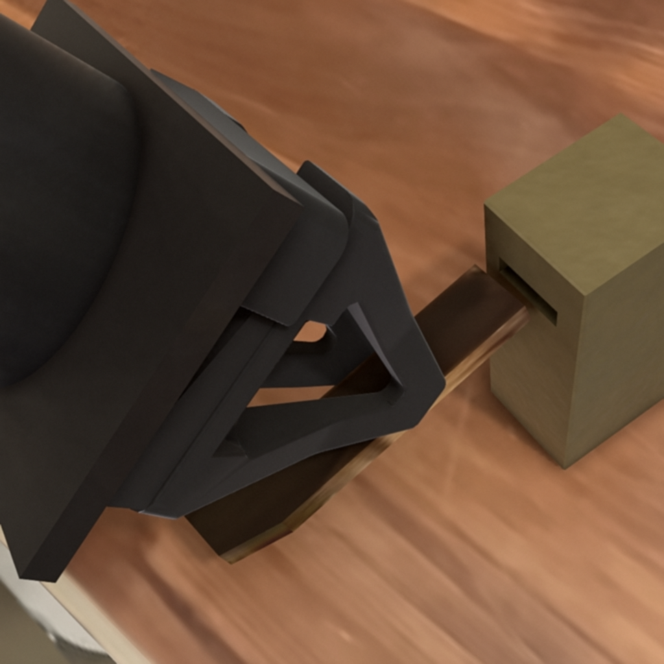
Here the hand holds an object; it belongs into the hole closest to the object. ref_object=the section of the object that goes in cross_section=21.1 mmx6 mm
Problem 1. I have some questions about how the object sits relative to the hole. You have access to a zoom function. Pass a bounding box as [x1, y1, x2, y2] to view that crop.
[390, 190, 600, 400]
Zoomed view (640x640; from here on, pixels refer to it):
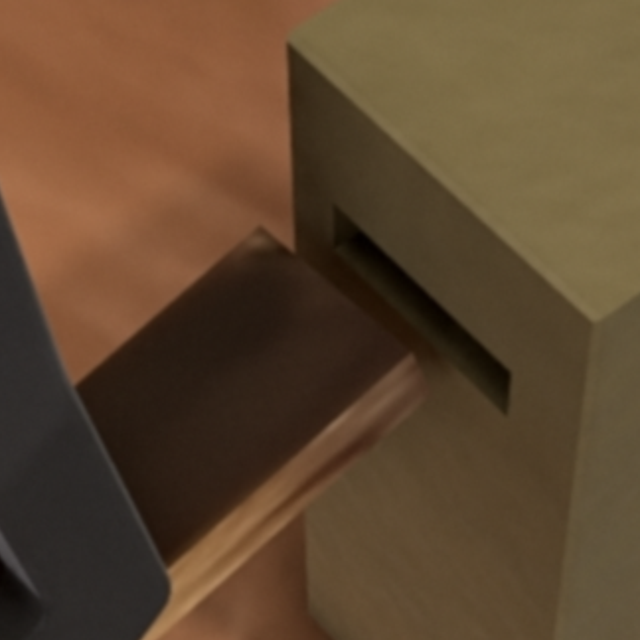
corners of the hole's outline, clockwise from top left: (332, 201), (511, 372), (507, 418), (333, 249)
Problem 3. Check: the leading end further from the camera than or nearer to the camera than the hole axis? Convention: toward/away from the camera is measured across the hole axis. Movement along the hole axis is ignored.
further
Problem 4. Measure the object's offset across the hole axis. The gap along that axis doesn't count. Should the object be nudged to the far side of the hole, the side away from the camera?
No
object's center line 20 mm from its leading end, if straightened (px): (153, 434)
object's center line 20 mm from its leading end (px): (166, 462)
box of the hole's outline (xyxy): [332, 201, 511, 418]
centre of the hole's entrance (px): (419, 308)
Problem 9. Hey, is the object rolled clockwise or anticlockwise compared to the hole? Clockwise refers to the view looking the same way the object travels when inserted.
anticlockwise
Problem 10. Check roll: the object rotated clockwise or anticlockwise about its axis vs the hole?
anticlockwise
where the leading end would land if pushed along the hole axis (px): (371, 288)
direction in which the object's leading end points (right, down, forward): [0.76, -0.65, 0.04]
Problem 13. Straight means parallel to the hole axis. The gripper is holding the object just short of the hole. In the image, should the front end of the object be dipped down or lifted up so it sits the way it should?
down
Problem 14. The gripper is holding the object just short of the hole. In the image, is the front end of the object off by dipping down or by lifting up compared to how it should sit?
up
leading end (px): (346, 305)
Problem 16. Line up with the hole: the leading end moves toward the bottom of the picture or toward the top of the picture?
down
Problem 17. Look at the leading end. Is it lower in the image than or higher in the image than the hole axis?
higher
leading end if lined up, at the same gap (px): (393, 325)
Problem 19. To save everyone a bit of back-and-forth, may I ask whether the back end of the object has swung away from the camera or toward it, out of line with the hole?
Away
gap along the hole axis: 3 mm
